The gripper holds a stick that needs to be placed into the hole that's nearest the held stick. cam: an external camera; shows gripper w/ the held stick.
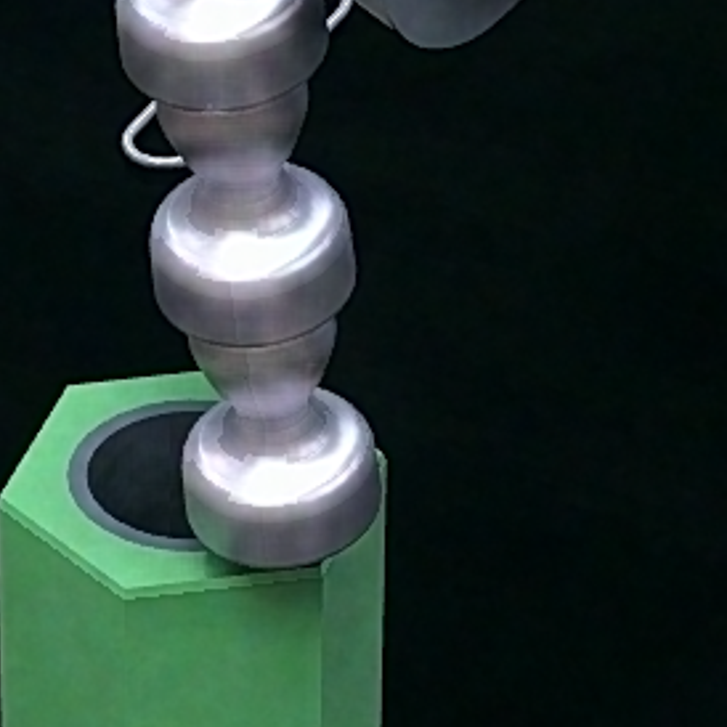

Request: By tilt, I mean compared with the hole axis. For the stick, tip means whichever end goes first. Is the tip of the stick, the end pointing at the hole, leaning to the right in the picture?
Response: Yes
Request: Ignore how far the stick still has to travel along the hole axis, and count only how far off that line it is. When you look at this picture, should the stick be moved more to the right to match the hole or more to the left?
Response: left
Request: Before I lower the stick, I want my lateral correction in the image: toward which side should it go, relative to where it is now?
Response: The left.
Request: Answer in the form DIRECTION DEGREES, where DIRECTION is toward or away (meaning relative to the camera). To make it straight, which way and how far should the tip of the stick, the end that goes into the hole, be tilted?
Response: toward 4
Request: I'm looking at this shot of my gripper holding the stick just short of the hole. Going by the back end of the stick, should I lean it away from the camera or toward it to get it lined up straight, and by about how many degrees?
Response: Away from the camera, 4°
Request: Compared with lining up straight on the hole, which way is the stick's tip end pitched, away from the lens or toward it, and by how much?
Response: Away from the lens, 4°
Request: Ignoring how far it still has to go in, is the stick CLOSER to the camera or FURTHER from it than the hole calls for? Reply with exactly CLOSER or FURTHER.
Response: CLOSER
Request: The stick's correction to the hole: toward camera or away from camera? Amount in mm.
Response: Away from camera, 6.1 mm.
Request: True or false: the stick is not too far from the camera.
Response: True
